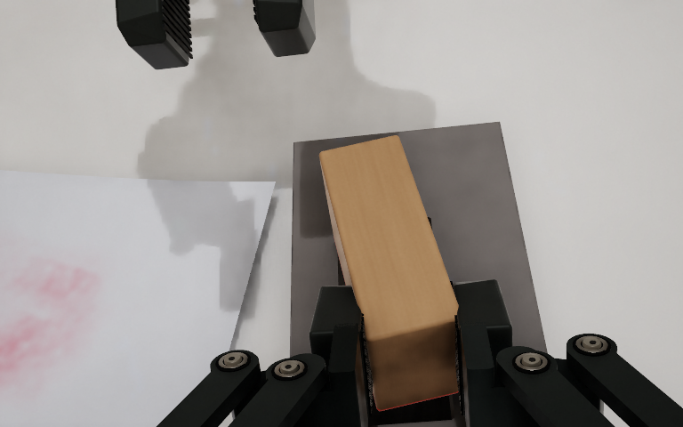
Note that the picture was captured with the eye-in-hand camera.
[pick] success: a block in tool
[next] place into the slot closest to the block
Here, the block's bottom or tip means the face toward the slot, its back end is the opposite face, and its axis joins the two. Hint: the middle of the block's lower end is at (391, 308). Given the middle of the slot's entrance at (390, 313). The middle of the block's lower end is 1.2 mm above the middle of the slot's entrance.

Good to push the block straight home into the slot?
No. Twist the block 10° clockwise, as seen from its back end. Then slide it straight in.
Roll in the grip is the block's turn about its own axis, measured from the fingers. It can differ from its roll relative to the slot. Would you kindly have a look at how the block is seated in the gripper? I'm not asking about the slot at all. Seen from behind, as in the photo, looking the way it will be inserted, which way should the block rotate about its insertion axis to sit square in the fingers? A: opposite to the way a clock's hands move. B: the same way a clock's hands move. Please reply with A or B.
B
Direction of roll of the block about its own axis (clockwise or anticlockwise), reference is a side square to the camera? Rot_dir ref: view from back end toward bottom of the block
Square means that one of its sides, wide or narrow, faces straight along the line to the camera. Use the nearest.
Anticlockwise
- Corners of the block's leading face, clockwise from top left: (333, 236), (403, 220), (460, 393), (377, 413)
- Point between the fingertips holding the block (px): (410, 310)
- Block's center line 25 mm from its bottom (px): (385, 240)
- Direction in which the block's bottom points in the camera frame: [0.10, 0.61, 0.79]
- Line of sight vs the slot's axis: 31°
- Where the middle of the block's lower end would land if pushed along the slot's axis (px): (392, 311)
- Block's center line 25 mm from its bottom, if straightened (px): (382, 241)
